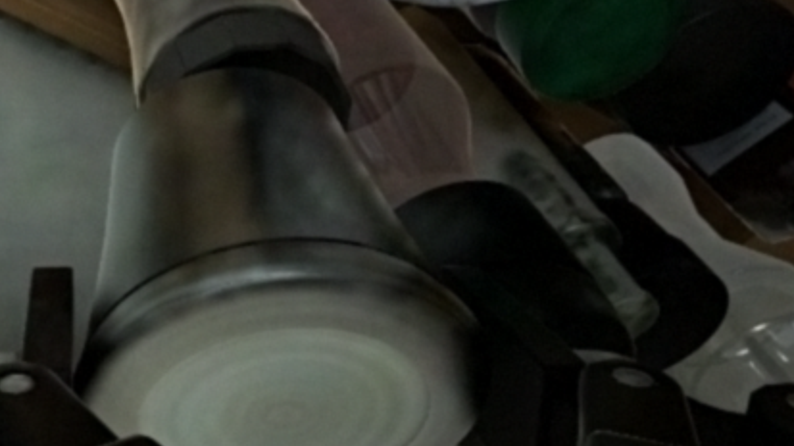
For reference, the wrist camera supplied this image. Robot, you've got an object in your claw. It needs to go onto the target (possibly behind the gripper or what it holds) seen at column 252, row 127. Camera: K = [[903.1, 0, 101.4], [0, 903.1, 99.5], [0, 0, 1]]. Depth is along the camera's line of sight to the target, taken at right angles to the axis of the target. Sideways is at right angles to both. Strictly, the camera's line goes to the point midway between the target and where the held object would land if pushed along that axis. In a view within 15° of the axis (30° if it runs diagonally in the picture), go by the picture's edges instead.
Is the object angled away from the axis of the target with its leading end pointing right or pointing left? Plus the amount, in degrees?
Right, 5°
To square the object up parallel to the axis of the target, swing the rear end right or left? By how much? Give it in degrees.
Right, 5°
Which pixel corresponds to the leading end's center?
(227, 160)
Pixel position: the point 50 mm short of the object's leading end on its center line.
(269, 360)
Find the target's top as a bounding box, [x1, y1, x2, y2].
[154, 42, 350, 203]
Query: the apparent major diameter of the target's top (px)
202 px
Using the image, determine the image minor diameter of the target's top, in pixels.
153 px
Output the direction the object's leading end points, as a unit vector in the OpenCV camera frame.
[-0.03, -0.60, 0.80]
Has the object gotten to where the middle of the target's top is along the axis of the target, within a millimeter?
No
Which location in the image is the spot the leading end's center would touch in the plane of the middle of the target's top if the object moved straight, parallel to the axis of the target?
(218, 135)
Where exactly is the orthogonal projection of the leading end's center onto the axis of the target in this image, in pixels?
(262, 152)
